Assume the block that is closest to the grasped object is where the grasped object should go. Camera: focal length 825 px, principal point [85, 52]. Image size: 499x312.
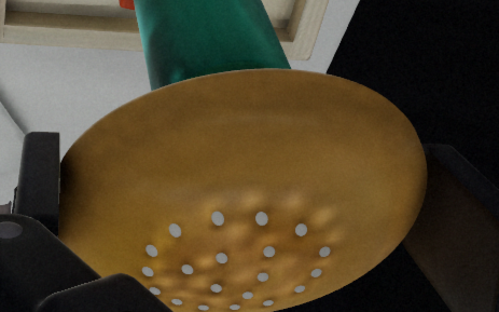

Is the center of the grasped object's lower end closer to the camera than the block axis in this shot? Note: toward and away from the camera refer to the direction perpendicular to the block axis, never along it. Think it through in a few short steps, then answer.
Leading end at [231, 184], block at [232, 120]
Gap along the axis ≈ 14.9 mm
Pushed straight on, it lands at [216, 135]
Its miss has a component of 9.7 px farther from the camera
Scale that way ≈ 3.56 px/mm
Offset = 9.7 / 3.56 = 2.7 mm
Answer: No

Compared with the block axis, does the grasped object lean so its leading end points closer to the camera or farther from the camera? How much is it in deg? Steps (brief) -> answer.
If it were straight, the grasped object would be seen about 46° from end-on
It's seen about 58° from end-on
Its back end leans 58 - 46 = 12° farther from the camera, so its leading end points closer to the camera
Answer: Closer, 12°

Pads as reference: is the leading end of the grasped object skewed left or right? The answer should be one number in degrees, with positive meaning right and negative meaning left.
-4

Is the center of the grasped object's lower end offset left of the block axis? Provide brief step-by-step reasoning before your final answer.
Leading end at [231, 184], block at [232, 120]
Gap along the axis ≈ 14.9 mm
Pushed straight on, it lands at [216, 135]
Its miss has a component of 19.6 px left
Scale that way ≈ 4.79 px/mm
Offset = 19.6 / 4.79 = 4.1 mm
Answer: Yes

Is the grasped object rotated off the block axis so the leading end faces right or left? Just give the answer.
Right

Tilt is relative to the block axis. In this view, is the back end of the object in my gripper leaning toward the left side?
Yes

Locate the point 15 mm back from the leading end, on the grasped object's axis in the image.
[245, 253]

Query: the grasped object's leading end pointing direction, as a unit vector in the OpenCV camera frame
[-0.05, -0.74, 0.68]

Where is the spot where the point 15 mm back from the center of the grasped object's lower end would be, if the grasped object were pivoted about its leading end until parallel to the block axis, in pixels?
[247, 242]

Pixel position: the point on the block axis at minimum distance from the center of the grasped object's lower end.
[248, 169]
